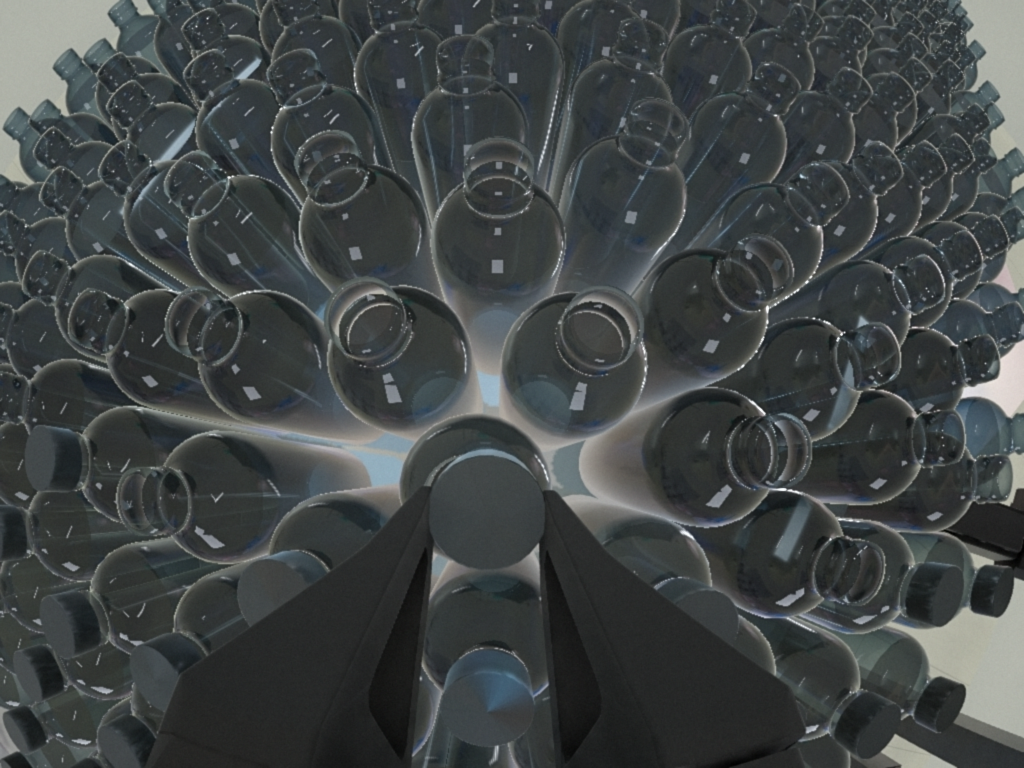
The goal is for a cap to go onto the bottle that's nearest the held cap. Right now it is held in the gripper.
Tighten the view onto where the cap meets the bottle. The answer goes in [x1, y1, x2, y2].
[370, 360, 610, 600]
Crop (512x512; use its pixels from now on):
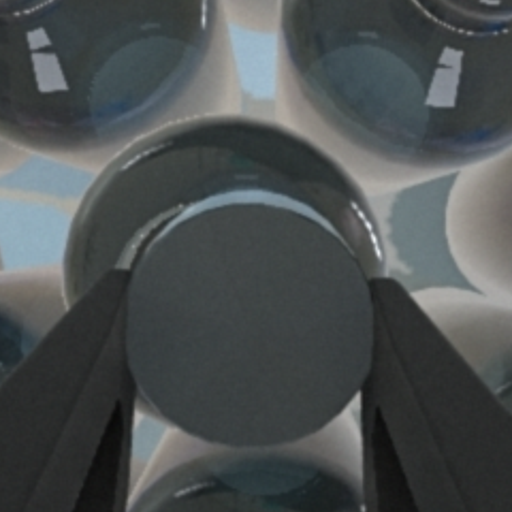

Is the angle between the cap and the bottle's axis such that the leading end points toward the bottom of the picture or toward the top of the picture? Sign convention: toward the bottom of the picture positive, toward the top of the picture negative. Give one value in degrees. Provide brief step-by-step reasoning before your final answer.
Leading end at (250, 300)
10 mm back along its center line: (249, 317)
If it were straight, that would be at (248, 307)
The difference has a component of 10.4 px toward the bottom of the picture
At about 8.59 px/mm, that's 10.4 / 8.59 = 1.2 mm
Its back end leans asin(1.2 / 10) = 7° that way, so its leading end points toward the top of the picture
=> -7

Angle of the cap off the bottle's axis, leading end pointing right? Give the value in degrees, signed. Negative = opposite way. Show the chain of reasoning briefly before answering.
Leading end at (250, 300)
10 mm back along its center line: (249, 317)
If it were straight, that would be at (248, 307)
The difference has a component of 1.5 px right
At about 8.72 px/mm, that's 1.5 / 8.72 = 0.2 mm
Its back end leans asin(0.2 / 10) = 1° that way, so its leading end points left
=> -1
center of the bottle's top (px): (203, 297)
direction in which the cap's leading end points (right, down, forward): [-0.05, 0.06, 1.00]
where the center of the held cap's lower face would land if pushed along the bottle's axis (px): (250, 298)
